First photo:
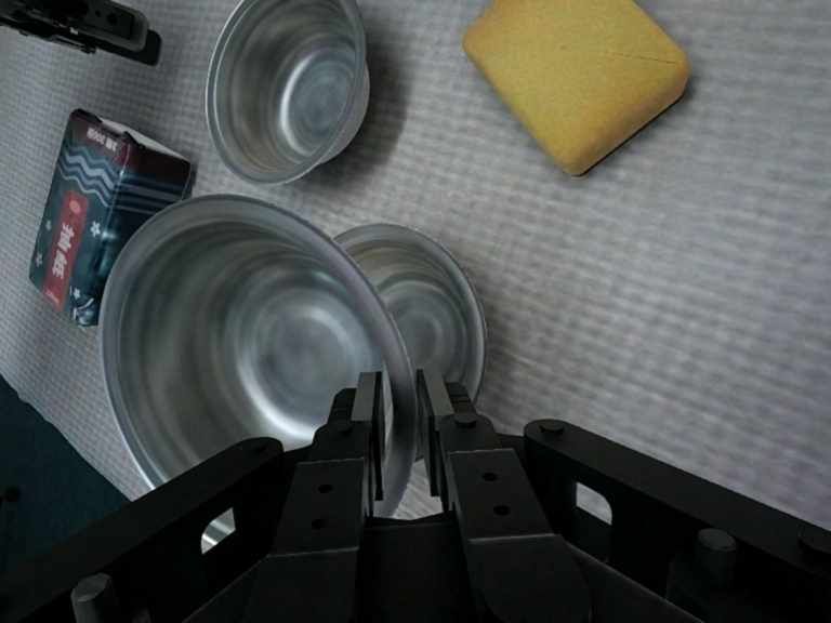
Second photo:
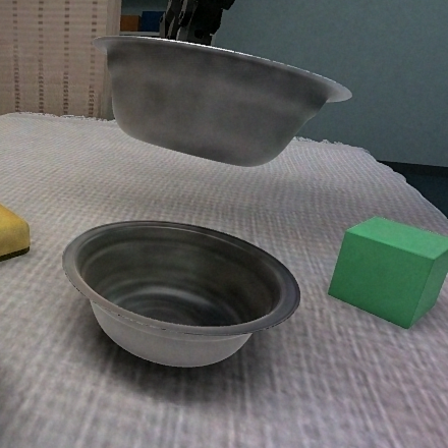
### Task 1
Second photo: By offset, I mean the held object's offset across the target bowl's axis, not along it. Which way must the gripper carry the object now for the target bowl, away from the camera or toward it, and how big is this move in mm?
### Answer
Toward the camera, 11.7 mm.
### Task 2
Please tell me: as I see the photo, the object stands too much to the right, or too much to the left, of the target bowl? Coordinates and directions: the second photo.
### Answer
Too much to the left
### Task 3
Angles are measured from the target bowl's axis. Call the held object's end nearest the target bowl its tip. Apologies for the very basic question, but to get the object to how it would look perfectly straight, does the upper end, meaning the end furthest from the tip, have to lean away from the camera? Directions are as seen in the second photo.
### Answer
No
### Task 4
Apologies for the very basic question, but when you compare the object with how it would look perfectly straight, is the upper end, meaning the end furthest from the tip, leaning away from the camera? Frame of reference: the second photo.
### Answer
Yes
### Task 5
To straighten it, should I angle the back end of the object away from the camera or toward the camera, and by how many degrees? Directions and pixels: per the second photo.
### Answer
Toward the camera, 10 degrees
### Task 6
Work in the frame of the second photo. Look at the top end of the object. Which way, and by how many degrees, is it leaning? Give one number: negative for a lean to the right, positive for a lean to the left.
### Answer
-9°
